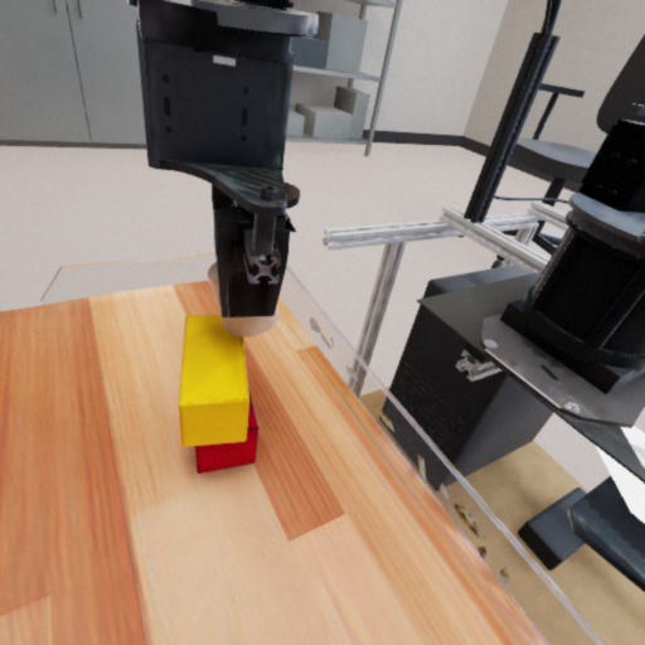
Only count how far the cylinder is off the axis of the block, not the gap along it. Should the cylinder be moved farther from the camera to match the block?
No
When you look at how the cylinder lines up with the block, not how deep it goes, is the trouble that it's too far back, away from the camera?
Yes
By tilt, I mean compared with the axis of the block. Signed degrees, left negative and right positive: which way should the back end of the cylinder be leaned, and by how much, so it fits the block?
+13.5°
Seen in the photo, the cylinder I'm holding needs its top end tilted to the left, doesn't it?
No
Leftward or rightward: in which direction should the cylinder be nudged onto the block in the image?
Leftward
